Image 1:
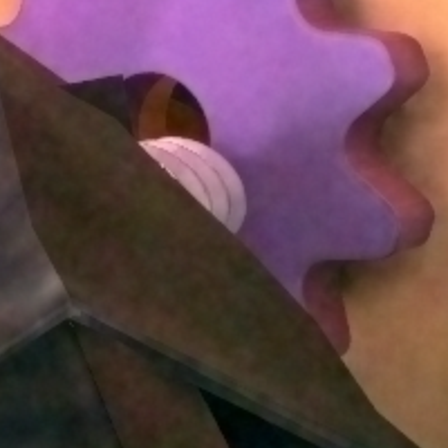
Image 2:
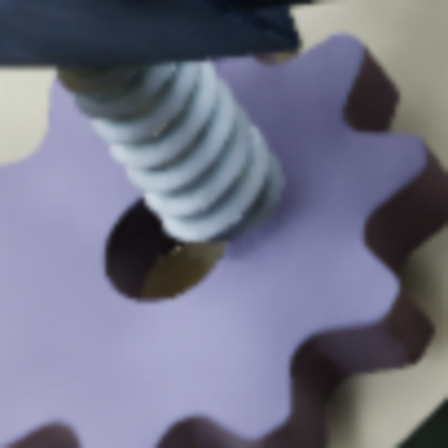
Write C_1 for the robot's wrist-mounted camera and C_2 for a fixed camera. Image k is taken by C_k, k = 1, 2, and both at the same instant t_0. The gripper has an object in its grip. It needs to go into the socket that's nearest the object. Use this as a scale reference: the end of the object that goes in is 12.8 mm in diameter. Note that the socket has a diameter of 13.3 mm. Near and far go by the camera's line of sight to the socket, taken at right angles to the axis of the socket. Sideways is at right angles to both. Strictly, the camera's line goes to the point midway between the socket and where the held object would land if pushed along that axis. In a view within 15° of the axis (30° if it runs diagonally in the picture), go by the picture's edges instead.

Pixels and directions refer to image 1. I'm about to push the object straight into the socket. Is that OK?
Not yet. Swing the object's rear end 3.0 degrees away from the camera, pivoting on its leading end. Shift the object 6.3 mm up in the image and 4.6 mm away from the camera. Then push it straight in.

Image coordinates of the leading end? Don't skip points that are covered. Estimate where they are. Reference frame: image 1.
(198,192)

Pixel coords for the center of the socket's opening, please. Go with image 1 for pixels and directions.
(151,137)

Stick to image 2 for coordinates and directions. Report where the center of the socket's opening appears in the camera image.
(166,241)

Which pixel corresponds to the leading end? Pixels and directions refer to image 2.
(233,198)

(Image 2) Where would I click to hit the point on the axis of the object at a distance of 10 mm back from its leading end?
(190,138)

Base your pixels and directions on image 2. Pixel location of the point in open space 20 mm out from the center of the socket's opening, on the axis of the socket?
(76,131)

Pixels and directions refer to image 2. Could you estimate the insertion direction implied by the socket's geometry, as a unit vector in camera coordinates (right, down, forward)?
[0.46, 0.54, 0.71]

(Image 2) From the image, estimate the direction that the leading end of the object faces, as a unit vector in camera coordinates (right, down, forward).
[0.44, 0.58, 0.68]

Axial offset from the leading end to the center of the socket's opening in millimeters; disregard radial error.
0.8 mm

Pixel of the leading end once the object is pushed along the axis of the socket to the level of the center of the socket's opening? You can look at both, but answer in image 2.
(236,202)

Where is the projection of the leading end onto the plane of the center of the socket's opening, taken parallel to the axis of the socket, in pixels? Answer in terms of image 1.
(202,191)
